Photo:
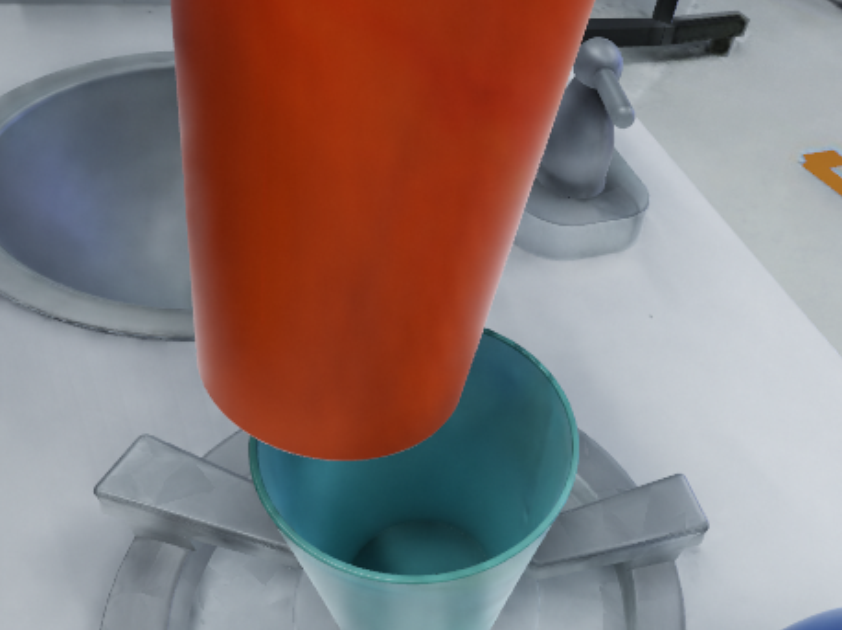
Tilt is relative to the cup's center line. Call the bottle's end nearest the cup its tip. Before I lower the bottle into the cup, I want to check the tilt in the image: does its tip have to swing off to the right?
Yes
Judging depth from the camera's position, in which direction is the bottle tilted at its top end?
Away from the camera's position
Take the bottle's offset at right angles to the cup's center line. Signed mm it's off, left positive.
11.4 mm
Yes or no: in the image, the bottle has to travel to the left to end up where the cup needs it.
No
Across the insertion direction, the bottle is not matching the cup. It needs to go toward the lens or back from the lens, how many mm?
Toward the lens, 6.2 mm.
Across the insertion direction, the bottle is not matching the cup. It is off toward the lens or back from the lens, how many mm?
Back from the lens, 6.2 mm.
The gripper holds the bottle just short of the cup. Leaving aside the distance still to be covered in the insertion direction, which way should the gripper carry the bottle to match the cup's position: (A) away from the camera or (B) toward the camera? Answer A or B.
B
